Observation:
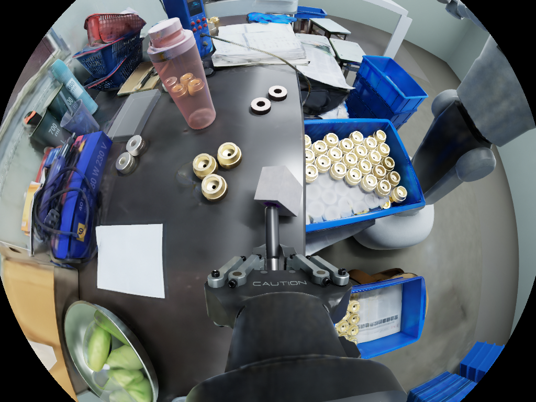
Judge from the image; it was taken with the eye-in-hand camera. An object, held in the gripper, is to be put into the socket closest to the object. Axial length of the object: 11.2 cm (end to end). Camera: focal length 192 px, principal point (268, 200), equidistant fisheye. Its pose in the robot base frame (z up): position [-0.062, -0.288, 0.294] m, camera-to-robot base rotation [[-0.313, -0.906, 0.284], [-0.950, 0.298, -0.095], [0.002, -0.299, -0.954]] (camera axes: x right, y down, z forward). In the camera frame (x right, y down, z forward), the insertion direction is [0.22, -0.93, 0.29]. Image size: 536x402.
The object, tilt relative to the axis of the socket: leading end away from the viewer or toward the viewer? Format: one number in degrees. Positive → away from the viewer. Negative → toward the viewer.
9.2
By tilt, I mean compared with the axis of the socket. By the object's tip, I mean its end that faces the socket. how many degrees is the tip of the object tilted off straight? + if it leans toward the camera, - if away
-9.2°
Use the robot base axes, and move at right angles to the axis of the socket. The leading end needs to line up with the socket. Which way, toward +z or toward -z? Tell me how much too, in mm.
Can't tell exactly from this view: somewhere between 4.0 mm -z and 15.0 mm +z. I'd look again from closer, or from another side.
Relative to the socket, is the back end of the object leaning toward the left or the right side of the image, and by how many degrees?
Toward the right side, 13.2 degrees
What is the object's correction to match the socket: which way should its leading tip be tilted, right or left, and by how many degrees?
Right, 13.2 degrees
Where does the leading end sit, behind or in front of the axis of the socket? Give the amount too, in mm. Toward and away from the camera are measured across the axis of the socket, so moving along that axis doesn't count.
Can't tell exactly from this view: probably between 8.0 mm in front and 11.0 mm behind. I'd look again from closer, or from another side.
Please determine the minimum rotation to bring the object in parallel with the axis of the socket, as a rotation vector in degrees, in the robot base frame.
[-4, -7, -14]
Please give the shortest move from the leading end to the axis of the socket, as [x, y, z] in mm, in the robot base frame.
[0.1, 0.1, 2.3]
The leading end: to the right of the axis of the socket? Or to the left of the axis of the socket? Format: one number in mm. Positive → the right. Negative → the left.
0.2
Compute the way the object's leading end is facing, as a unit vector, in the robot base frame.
[0.94, -0.30, -0.15]
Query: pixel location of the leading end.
(271, 207)
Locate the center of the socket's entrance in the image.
(271, 205)
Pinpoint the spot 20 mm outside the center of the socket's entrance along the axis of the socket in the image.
(268, 220)
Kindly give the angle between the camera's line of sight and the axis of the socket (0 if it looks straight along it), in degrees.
73.9
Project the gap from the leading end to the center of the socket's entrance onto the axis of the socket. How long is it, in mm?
2.7 mm
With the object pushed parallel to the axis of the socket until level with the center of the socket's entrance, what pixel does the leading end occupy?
(272, 205)
